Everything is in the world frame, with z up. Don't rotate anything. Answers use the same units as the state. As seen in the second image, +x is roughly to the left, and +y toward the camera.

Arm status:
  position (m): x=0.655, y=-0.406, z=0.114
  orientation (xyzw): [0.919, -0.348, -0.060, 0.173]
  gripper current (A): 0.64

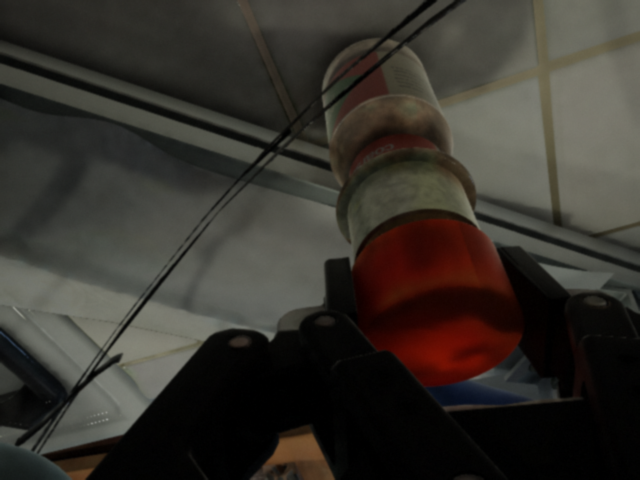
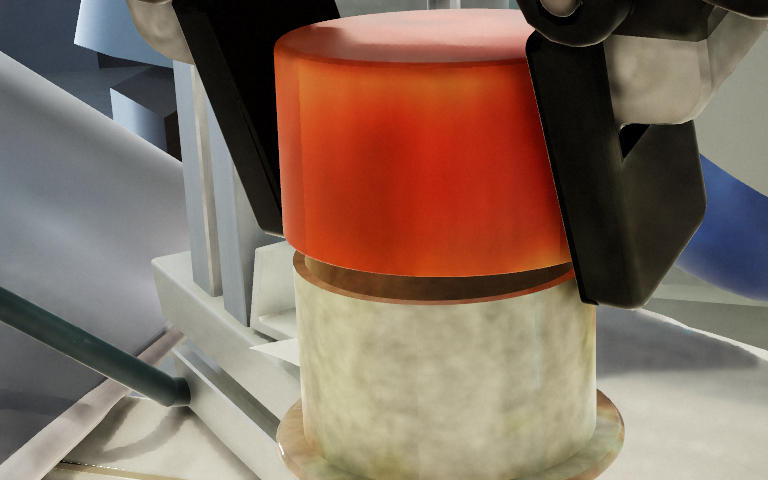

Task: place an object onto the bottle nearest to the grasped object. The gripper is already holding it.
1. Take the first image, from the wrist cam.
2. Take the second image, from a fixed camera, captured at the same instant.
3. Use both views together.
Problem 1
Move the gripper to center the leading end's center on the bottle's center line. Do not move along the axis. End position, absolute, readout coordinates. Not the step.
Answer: x=0.657, y=-0.403, z=0.114
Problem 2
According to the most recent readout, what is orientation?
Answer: [0.919, -0.348, -0.060, 0.173]
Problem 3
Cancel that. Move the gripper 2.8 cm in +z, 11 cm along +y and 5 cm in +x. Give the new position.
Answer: x=0.705, y=-0.296, z=0.142
